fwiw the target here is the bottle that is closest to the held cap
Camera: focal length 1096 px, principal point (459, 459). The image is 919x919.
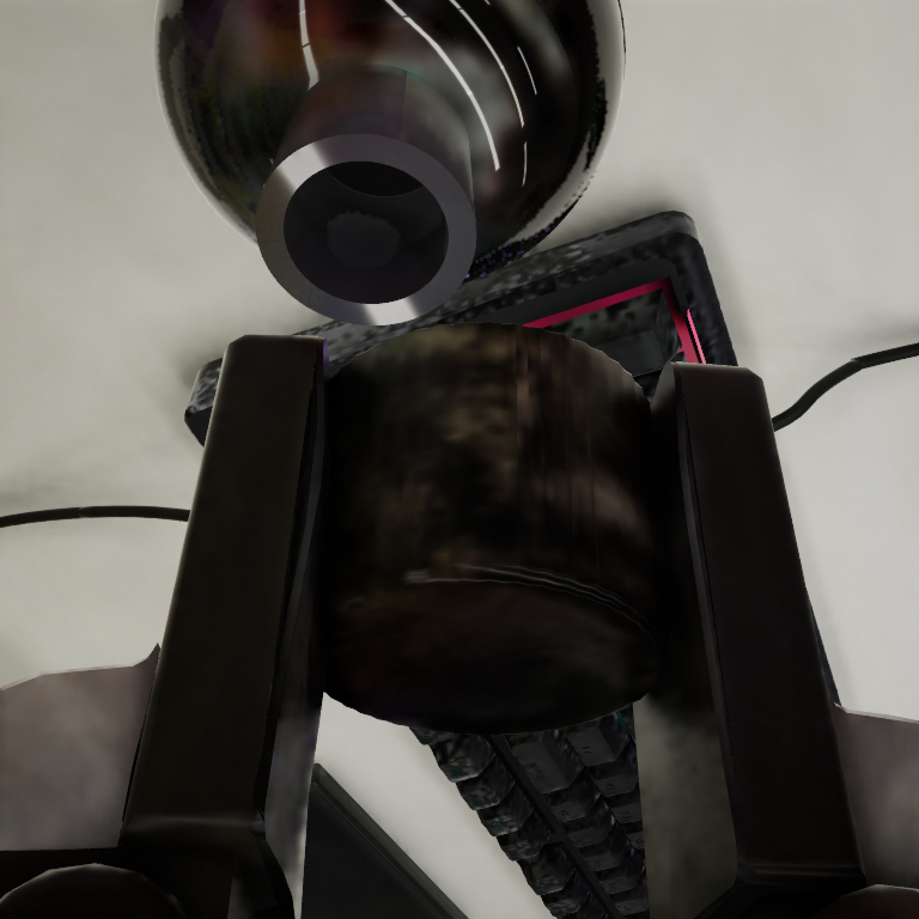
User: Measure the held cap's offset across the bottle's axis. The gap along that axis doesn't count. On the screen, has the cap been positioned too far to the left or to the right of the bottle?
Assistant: It has been positioned too far to the right.
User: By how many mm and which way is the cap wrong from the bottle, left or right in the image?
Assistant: 11.9 mm right
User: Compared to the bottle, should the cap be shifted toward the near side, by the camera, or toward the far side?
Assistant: Toward the far side, 1.5 mm.
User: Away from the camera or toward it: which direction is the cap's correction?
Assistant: Away from the camera.
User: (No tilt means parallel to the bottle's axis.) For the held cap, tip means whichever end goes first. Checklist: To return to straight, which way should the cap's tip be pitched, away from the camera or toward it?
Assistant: The tip should be pitched 12° away from the camera.
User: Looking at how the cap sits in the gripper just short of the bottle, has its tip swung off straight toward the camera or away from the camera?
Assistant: Its tip has swung 12° toward the camera.
